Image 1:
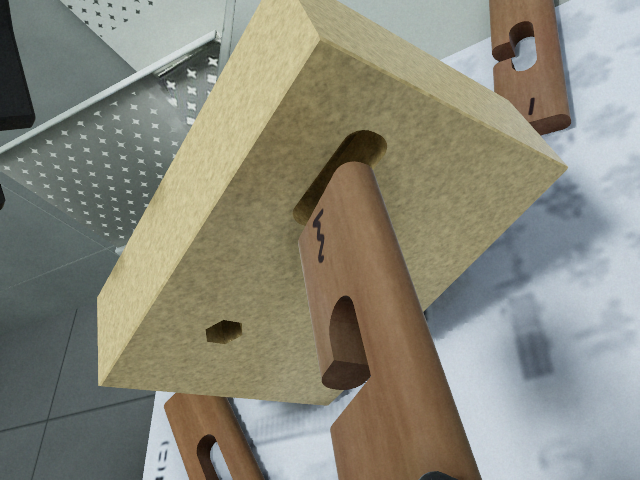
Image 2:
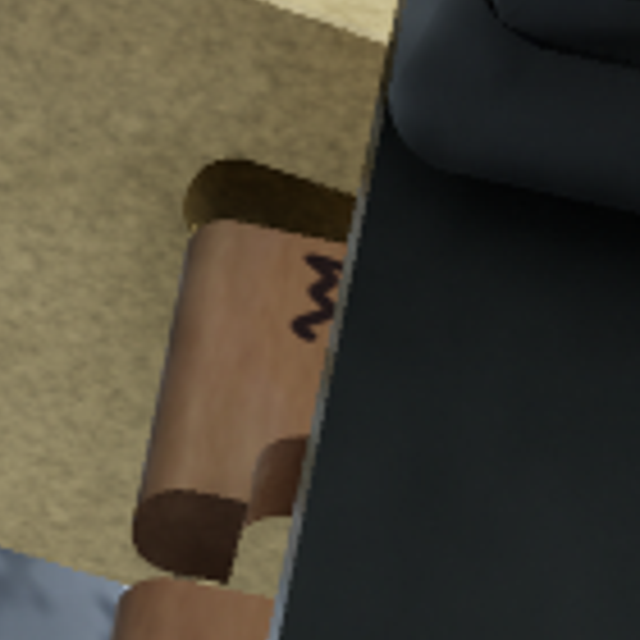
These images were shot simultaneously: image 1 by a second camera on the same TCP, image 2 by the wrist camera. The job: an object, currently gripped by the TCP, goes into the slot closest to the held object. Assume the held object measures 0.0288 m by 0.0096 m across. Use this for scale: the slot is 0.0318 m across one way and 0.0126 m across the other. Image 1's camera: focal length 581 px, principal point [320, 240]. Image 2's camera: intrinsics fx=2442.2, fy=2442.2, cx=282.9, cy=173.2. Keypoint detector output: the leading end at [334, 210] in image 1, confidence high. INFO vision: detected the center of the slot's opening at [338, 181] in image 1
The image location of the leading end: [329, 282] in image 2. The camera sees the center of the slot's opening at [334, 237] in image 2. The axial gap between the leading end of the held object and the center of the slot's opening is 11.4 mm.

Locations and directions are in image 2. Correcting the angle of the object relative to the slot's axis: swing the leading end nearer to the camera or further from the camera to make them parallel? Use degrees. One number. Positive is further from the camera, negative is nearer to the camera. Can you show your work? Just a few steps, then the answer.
If it were straight, the object would be seen about 44° from end-on
It's seen about 36° from end-on
Its back end leans 44 - 36 = 8° nearer to the camera, so its leading end points further from the camera
Final answer: -8

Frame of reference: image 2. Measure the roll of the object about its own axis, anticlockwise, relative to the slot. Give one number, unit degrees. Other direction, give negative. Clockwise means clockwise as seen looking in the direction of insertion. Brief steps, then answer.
Across its leading end, its midline runs from [185, 252] to [473, 312]
Matched to the slot, that would run from [191, 233] to [466, 330]
So it's rolled about 9° anticlockwise
Final answer: 9

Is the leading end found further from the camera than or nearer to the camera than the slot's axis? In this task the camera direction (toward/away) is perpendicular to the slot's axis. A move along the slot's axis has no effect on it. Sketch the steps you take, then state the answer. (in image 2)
Image 2: leading end at [329, 282], slot at [334, 237]
Image 1: leading end at [334, 210], slot at [338, 181]
Let g be the gap along the axis, d the offset away from image 2's camera, and s the offset to the right in image 2
s ≈ 0.1 mm
In image 2 it looks 4.4 mm out along the axis: 0.68 g + 0.73 d = 4.4
In image 1 it looks -3.6 mm across the axis (right is positive): 0.79 d + 0.61 s = -3.6
Solving: g = 11.4 mm, d = -4.6 mm
Final answer: nearer
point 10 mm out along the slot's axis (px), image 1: [350, 208]
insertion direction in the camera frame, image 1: [-0.27, -0.70, 0.67]
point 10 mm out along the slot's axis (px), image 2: [326, 305]
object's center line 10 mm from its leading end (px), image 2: [323, 344]
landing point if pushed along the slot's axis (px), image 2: [339, 204]
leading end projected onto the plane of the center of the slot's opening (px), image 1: [321, 180]
